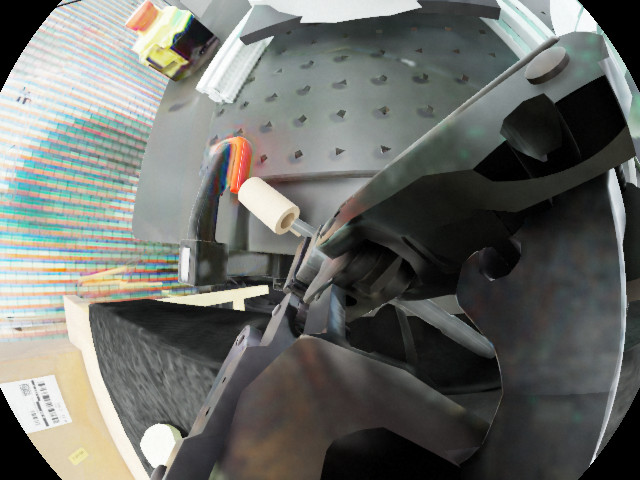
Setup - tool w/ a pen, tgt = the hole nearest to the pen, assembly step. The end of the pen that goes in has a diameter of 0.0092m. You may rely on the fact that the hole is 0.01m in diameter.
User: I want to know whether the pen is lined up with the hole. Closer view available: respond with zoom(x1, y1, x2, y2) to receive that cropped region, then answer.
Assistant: zoom(220, 170, 320, 270)
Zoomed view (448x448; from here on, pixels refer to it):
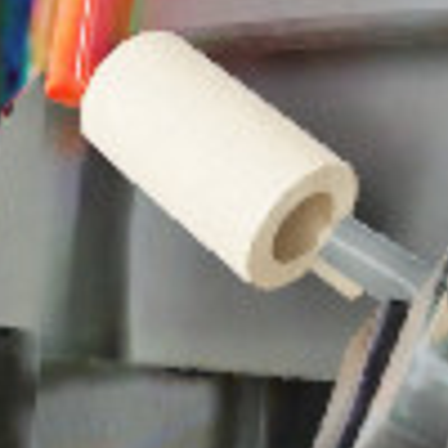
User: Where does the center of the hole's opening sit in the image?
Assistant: [303, 227]
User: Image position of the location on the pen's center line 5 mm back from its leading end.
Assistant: [371, 262]
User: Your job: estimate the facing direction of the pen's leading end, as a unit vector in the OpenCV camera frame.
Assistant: [-0.83, -0.55, 0.12]
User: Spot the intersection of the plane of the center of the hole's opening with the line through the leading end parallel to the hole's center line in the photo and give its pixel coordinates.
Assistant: [298, 208]
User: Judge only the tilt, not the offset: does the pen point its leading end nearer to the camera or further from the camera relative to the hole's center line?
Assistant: nearer
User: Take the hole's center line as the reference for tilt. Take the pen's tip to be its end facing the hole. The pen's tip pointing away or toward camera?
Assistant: toward
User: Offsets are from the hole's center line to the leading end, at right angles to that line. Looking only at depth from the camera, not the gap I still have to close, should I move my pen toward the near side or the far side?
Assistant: Toward the far side.
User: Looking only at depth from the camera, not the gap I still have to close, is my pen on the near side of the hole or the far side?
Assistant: It's on the near side.
